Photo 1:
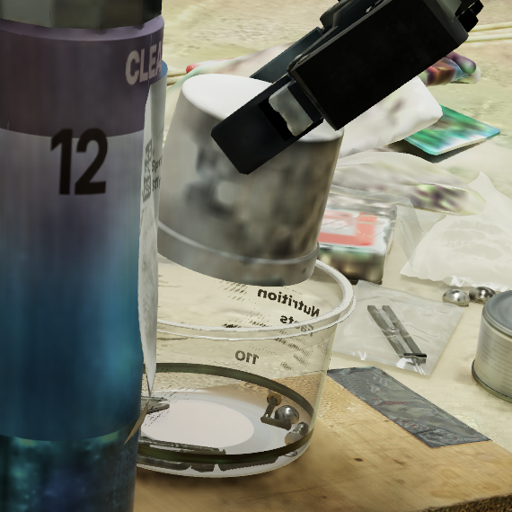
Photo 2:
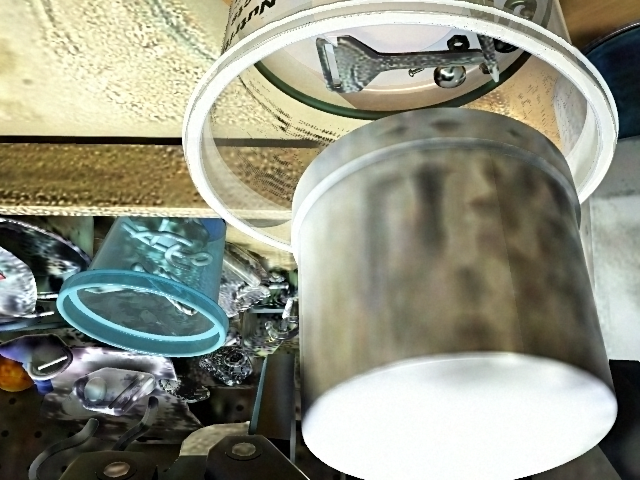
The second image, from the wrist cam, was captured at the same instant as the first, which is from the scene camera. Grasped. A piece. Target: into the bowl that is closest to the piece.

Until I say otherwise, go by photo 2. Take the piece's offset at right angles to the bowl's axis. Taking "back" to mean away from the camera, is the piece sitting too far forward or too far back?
too far forward

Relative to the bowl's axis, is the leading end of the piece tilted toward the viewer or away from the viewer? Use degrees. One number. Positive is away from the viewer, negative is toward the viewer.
9

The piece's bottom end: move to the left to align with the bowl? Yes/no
yes

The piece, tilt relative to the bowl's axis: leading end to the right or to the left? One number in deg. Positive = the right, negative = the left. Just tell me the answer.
-3
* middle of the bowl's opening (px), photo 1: x=208, y=279
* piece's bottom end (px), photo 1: x=225, y=246
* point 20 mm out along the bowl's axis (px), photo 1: x=213, y=231
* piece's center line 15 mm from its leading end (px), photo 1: x=235, y=211
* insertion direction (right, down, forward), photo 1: [-0.13, 0.93, 0.34]
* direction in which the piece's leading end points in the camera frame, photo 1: [-0.29, 0.88, 0.37]
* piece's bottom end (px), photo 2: x=430, y=213
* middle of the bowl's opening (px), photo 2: x=392, y=170
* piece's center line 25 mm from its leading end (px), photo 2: x=440, y=294
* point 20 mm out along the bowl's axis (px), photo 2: x=393, y=233
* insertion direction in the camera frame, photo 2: [0.03, -0.87, 0.48]
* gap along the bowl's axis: 17.5 mm
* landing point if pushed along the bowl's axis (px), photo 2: x=427, y=156
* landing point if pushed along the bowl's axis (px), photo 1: x=221, y=288

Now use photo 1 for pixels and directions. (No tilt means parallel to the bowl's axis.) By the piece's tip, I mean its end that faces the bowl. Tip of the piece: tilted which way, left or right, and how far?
9° to the left

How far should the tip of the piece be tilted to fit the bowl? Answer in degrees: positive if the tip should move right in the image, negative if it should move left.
+9°
